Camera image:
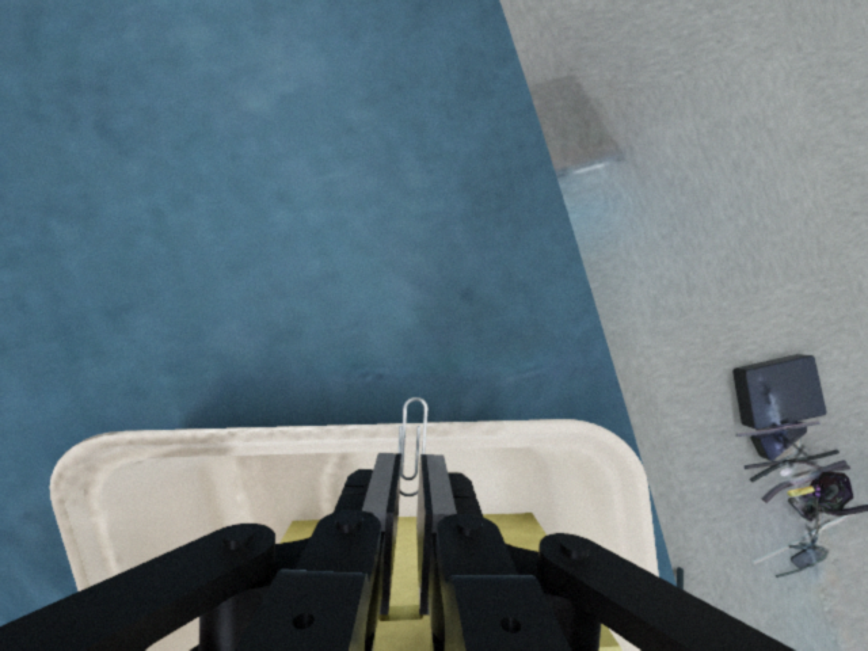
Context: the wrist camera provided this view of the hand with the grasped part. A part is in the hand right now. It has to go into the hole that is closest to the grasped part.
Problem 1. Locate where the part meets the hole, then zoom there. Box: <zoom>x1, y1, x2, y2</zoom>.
<zoom>230, 351, 530, 651</zoom>
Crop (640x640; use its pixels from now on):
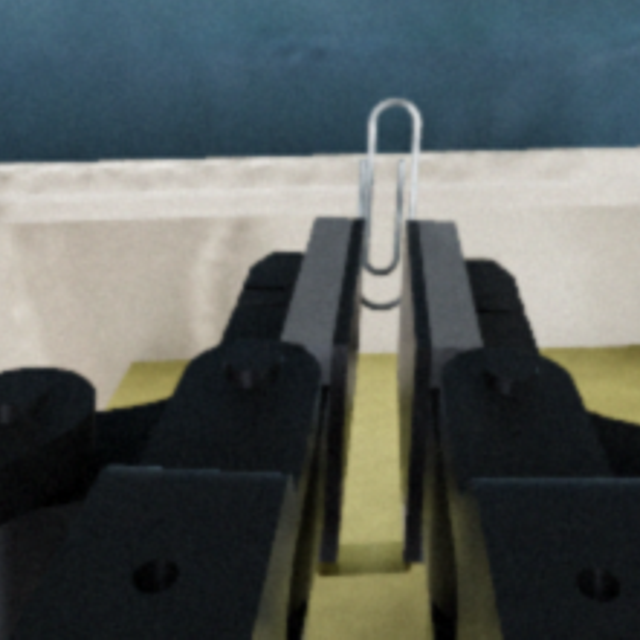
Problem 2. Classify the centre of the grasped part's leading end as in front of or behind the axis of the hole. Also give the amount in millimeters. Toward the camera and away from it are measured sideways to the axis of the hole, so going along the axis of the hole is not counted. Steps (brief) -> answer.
Leading end at (380, 310), hole at (363, 558)
Gap along the axis ≈ 34.5 mm
Pushed straight in, it lands at (382, 560)
Its miss has a component of 2.4 px toward the viewer
Scale that way ≈ 4.92 px/mm
Offset = 2.4 / 4.92 = 0.5 mm
Answer: in front, 0.5 mm
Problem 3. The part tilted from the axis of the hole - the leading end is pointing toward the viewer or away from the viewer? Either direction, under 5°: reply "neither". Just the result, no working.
away
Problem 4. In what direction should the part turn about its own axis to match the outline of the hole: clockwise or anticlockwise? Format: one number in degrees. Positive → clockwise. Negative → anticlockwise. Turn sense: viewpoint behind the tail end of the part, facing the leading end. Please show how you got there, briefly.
Across its leading end, its midline runs from (358, 310) to (403, 309)
Matched to the hole, that would run from (358, 309) to (403, 311)
So it's rolled about 5° anticlockwise
Answer: 5
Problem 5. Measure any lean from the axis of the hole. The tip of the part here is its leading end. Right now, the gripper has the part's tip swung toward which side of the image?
Left
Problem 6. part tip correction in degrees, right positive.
4
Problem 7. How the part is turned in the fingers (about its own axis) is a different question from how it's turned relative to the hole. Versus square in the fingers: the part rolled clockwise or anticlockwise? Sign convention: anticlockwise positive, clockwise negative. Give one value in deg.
6
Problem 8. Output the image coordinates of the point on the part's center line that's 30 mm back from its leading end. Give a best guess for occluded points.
(393, 98)
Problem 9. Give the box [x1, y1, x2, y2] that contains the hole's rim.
[313, 540, 413, 577]
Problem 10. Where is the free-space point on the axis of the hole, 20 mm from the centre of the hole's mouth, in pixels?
(362, 414)
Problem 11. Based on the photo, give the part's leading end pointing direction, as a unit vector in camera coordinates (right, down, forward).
[-0.06, 0.99, 0.13]
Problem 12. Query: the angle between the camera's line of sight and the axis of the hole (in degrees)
56°
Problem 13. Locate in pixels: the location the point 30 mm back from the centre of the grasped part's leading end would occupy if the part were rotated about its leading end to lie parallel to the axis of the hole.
(379, 91)
